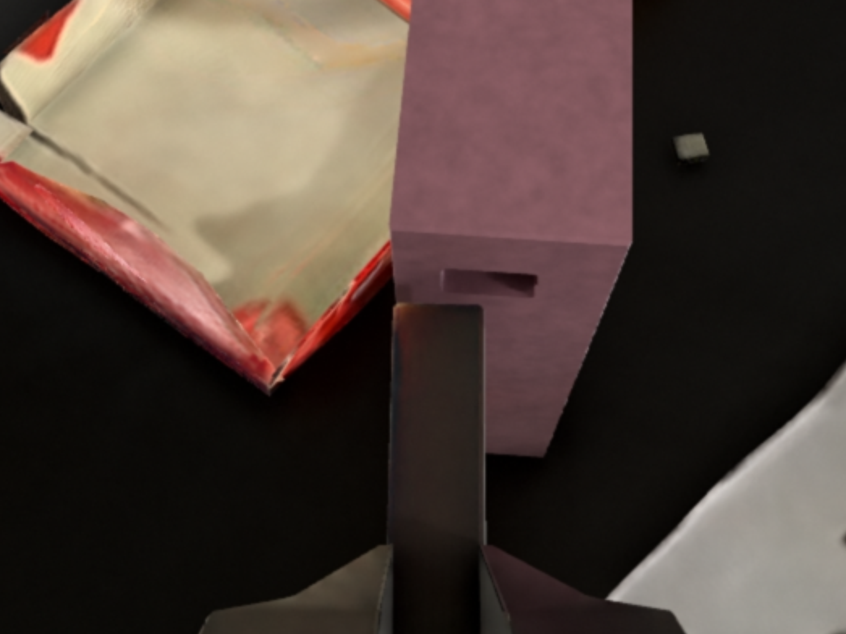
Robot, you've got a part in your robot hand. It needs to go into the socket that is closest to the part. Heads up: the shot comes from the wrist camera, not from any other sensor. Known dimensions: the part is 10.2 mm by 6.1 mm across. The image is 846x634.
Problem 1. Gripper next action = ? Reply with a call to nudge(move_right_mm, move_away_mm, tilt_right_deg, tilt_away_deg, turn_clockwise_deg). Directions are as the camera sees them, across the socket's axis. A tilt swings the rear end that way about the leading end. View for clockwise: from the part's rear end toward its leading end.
nudge(5.6, 0.2, -4, -3, -1)
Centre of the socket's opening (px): (489, 283)
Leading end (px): (438, 310)
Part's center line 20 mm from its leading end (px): (436, 487)
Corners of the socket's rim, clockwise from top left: (441, 268), (540, 274), (535, 298), (441, 292)
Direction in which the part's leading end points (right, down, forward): [0.02, -0.94, 0.33]
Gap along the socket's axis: 3.7 mm
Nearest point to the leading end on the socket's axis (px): (487, 314)
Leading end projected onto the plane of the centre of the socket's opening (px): (440, 279)
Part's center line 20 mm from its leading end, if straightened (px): (424, 485)
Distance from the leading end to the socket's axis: 5.6 mm
